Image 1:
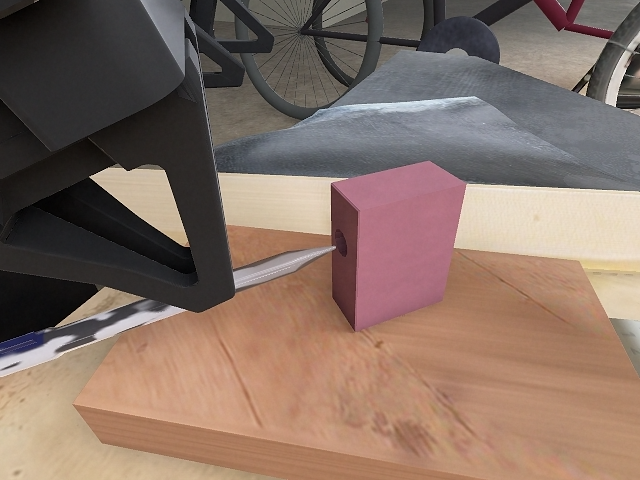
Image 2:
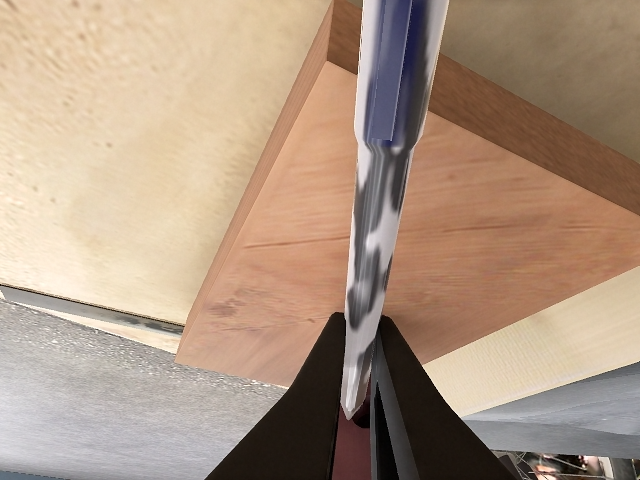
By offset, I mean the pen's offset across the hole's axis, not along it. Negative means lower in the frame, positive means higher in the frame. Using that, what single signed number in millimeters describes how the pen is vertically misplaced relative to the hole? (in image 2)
-3.2 mm

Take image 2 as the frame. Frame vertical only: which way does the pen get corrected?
Toward the top

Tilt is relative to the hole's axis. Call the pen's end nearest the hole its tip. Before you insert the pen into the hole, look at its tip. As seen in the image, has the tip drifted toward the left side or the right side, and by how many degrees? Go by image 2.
The left side, 9 degrees

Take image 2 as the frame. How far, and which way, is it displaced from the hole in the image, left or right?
5.5 mm left

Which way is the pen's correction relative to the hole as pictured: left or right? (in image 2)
Right

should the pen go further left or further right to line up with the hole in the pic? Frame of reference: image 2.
further right

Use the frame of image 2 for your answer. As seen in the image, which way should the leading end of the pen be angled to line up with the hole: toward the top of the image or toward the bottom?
top

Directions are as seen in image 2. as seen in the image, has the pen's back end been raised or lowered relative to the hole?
it's been raised.
